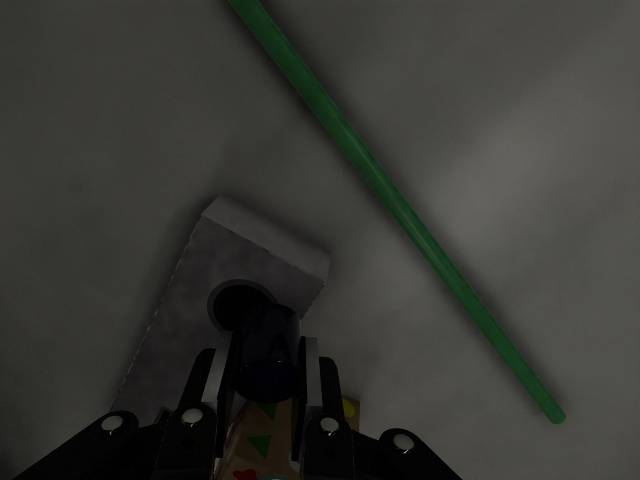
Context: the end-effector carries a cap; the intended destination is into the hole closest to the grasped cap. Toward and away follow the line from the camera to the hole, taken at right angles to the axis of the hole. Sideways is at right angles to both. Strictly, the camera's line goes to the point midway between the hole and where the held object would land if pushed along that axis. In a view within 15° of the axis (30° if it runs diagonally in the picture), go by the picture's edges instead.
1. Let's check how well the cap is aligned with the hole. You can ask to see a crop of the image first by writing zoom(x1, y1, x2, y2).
zoom(180, 250, 360, 430)
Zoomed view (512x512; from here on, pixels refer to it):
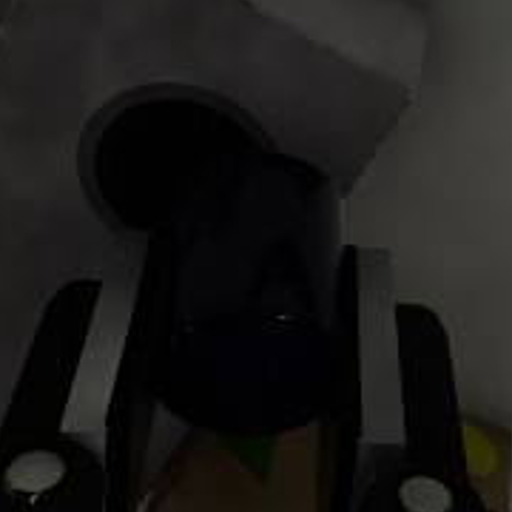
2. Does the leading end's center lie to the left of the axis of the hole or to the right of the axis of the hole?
right
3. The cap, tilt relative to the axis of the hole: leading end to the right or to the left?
left
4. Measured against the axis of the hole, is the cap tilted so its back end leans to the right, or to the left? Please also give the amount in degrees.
right, 11 deg
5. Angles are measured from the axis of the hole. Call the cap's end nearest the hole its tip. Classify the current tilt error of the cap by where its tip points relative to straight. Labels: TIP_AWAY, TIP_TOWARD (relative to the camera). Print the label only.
TIP_TOWARD
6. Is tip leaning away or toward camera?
toward
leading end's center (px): (259, 212)
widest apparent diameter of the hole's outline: 178 px
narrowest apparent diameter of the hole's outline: 144 px
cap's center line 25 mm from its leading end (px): (249, 369)
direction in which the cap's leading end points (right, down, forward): [-0.05, -0.56, 0.83]
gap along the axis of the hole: 6.7 mm
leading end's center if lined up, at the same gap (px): (168, 204)
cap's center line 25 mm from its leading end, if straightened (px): (215, 342)
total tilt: 13 deg
